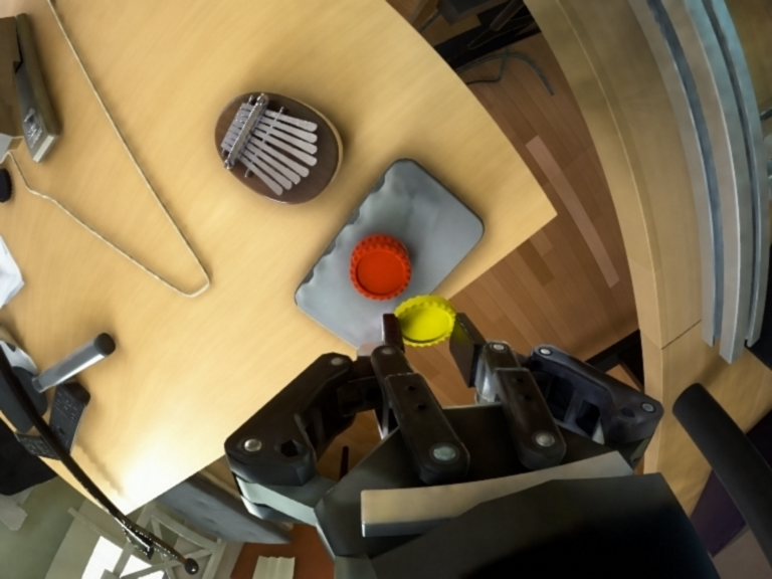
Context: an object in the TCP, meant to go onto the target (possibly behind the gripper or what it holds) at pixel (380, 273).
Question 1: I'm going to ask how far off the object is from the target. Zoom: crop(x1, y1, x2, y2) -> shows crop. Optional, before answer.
crop(290, 210, 510, 430)
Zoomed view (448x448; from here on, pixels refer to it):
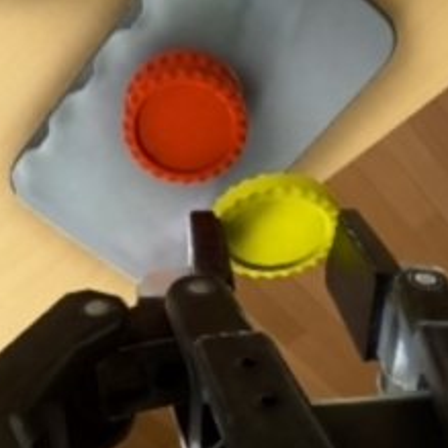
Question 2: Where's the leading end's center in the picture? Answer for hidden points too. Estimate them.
[273, 218]
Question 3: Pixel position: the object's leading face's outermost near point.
[273, 171]
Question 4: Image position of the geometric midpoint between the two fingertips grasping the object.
[272, 242]
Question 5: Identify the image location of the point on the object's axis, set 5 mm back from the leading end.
[276, 234]
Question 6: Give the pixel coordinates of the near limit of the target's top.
[178, 70]
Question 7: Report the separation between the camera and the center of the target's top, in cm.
17.9 cm
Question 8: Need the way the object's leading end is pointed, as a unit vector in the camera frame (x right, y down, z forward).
[-0.06, -0.67, 0.74]
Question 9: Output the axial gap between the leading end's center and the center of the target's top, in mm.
18 mm
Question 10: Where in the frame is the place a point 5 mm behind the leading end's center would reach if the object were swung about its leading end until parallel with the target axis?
[275, 229]
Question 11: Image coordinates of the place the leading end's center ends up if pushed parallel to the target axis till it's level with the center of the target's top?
[267, 183]
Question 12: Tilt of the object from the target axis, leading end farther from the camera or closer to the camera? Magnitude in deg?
Closer, 16.3°
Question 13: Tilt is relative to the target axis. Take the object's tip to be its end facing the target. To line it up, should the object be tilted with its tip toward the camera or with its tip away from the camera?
Tilt it 16.3° with its tip away from the camera.
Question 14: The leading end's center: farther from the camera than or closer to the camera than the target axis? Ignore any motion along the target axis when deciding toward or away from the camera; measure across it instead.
Farther
